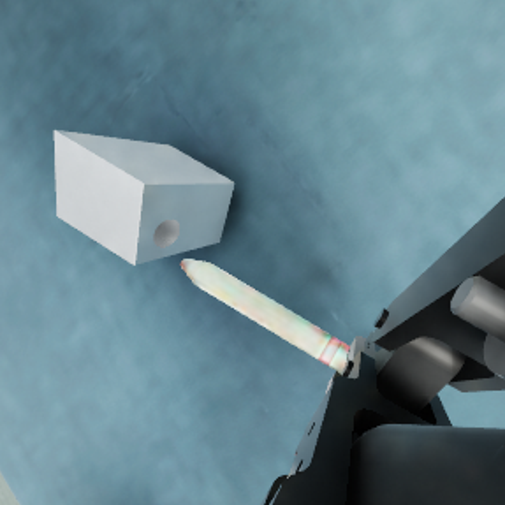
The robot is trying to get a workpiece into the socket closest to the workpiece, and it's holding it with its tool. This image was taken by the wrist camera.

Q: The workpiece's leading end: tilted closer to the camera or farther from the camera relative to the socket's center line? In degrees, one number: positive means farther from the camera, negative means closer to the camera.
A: -1.2

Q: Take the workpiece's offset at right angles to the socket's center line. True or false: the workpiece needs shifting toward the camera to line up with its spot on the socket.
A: False

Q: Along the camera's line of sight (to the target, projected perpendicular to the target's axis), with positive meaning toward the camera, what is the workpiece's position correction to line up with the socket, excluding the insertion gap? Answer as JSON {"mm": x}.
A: {"mm": -8.3}

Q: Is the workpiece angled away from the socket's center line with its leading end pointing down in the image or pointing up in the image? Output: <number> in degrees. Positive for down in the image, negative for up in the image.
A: 0.6

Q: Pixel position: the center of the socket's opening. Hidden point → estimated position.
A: x=167, y=233

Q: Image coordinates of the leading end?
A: x=183, y=262

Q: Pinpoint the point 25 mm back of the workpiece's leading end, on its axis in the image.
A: x=230, y=290

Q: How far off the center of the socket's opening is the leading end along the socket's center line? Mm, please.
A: 21.1 mm

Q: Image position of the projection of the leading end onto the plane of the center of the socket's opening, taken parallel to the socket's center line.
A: x=146, y=239

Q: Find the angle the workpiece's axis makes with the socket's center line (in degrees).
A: 1.4

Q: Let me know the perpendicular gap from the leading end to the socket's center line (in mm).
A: 11.0
